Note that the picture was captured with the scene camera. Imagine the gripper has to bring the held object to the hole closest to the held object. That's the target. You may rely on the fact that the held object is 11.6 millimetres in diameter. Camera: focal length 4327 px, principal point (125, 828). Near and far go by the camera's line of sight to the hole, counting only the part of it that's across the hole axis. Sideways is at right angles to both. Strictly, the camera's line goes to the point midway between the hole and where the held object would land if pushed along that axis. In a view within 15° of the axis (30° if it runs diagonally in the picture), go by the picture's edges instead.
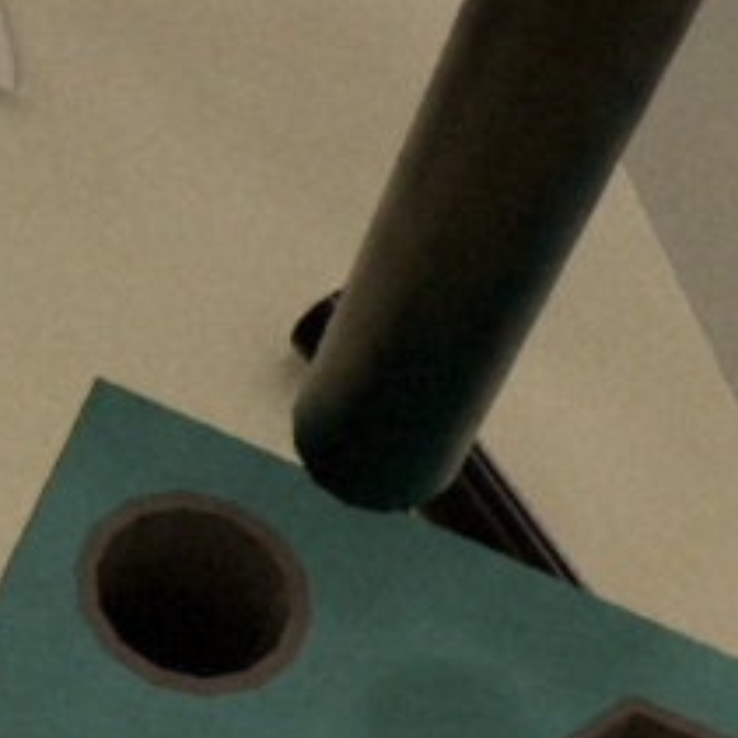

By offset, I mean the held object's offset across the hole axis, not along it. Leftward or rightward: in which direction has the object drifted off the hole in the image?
Rightward
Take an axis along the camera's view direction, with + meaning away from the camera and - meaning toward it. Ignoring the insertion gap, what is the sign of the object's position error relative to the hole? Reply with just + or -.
+
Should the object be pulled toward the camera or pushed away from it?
pulled
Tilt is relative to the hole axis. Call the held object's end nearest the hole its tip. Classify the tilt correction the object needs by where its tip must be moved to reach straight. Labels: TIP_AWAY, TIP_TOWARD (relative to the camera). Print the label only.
TIP_TOWARD
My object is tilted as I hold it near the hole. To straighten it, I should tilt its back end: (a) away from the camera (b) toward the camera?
a
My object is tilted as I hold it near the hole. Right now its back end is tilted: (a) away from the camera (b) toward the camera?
b
